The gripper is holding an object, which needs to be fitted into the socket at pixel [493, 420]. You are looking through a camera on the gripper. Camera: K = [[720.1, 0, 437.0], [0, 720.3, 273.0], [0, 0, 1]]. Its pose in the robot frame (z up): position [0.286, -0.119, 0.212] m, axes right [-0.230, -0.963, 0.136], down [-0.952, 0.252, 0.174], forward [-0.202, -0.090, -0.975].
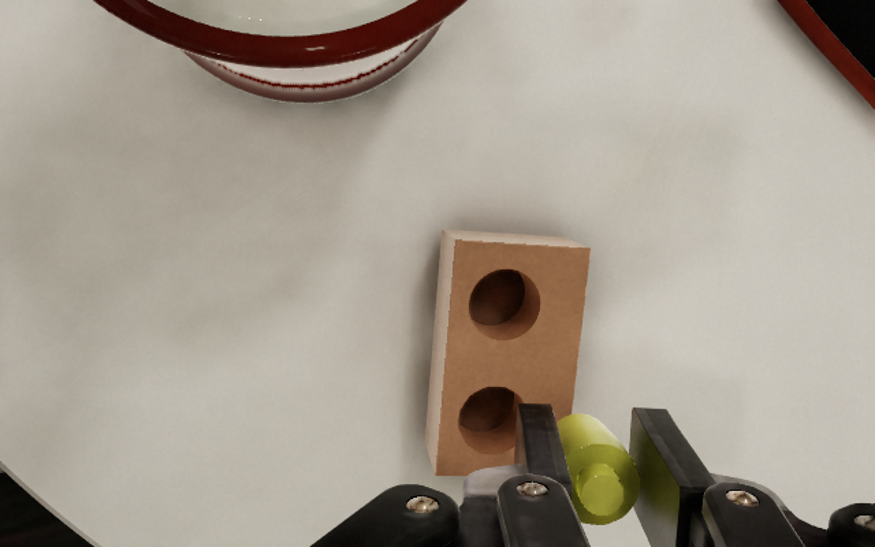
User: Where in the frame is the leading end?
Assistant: (578, 443)
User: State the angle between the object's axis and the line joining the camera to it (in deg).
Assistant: 23
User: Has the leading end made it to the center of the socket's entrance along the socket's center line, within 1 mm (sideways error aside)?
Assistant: No
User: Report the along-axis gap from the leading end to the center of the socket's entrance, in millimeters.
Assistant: 28
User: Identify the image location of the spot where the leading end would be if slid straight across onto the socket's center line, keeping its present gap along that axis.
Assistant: (518, 463)
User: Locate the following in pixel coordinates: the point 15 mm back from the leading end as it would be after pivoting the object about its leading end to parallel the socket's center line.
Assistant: (600, 470)
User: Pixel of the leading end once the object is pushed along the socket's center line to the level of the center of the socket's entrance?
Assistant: (546, 403)
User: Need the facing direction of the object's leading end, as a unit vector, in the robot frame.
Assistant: [-0.08, -0.15, -0.99]
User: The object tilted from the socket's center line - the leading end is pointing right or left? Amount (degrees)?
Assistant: 9 deg right
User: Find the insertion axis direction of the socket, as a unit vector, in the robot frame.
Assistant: [0.00, 0.00, -1.00]
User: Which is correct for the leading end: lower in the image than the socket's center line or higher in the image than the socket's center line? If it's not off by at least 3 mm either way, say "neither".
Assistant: Higher
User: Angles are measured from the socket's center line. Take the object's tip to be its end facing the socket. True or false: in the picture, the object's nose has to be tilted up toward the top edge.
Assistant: True
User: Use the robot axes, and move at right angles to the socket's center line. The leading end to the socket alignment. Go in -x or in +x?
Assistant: -x
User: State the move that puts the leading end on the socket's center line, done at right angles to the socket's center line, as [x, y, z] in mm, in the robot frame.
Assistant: [-0.7, 15.6, 0.0]
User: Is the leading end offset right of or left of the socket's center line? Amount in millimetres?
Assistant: 15 mm right
